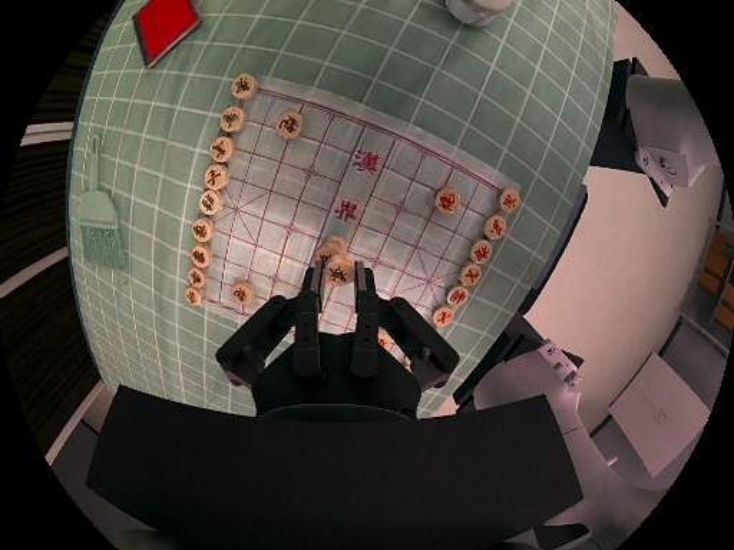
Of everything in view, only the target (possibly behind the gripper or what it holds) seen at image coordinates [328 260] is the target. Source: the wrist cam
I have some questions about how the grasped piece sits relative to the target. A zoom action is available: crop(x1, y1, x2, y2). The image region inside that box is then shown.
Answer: crop(260, 170, 410, 320)
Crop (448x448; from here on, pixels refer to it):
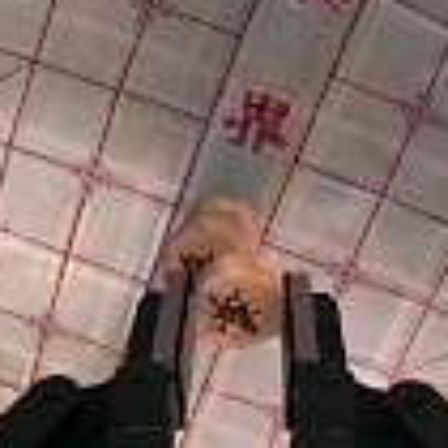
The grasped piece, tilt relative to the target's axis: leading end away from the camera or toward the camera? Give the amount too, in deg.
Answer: Unclear from this view: somewhere between 21 deg toward and 9 deg away. A closer look or another angle would help.
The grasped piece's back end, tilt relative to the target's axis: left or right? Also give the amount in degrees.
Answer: Unclear from this view: probably between 13 deg left and 15 deg right. A closer look or another angle would help.
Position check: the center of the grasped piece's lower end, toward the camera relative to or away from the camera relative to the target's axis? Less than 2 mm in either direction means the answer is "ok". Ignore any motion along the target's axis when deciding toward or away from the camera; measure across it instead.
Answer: ok
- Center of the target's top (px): (204, 271)
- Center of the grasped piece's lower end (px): (238, 290)
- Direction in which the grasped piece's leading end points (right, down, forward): [-0.06, -0.60, 0.80]
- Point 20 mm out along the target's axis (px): (194, 299)
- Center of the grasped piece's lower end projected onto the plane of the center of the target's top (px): (240, 282)
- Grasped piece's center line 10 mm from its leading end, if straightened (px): (235, 305)
